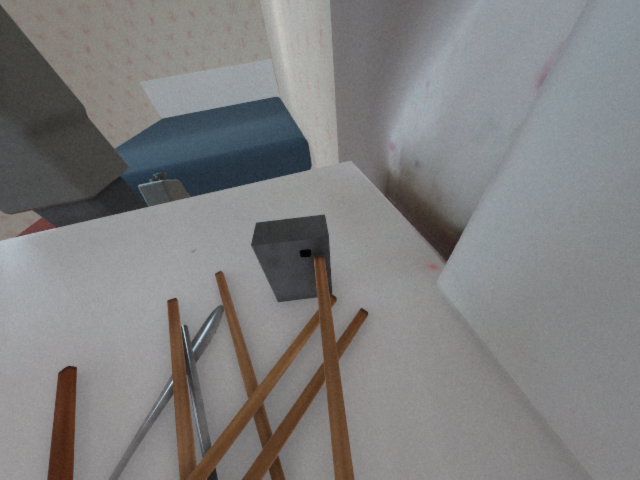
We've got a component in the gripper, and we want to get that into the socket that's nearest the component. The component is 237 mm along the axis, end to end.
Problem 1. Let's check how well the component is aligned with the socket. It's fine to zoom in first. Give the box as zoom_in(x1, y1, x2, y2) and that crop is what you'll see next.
zoom_in(280, 230, 380, 330)
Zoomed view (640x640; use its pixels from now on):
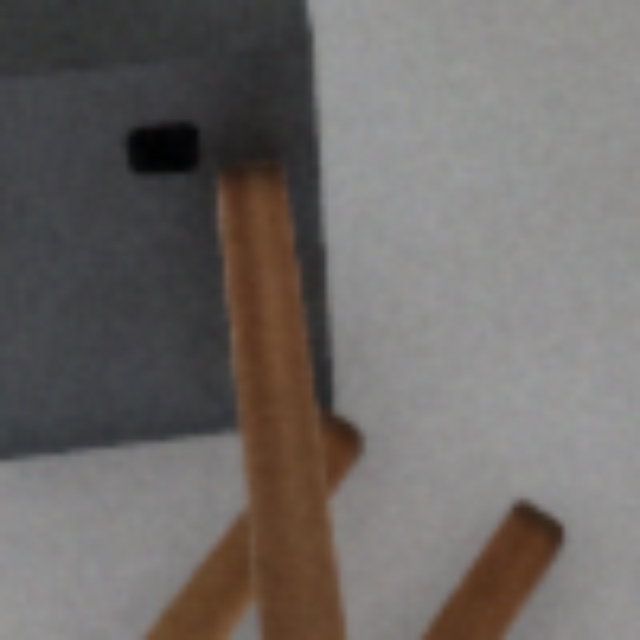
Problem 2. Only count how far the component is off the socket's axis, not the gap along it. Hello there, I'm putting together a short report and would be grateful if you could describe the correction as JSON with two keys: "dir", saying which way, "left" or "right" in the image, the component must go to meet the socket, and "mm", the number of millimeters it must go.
{"dir": "left", "mm": 9}
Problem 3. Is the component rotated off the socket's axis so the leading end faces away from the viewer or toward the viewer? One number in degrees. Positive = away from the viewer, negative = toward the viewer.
-9
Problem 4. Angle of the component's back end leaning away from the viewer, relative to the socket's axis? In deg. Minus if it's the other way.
9
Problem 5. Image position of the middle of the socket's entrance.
(163, 150)
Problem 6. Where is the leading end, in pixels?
(249, 176)
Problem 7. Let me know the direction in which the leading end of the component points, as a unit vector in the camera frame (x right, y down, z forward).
[-0.10, -0.79, 0.60]
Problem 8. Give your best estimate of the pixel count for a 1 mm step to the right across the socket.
8.9
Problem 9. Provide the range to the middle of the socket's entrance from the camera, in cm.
13.9 cm
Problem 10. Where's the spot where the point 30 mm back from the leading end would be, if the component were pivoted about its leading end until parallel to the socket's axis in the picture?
(279, 418)
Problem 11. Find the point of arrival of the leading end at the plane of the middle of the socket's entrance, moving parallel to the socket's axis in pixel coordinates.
(247, 153)
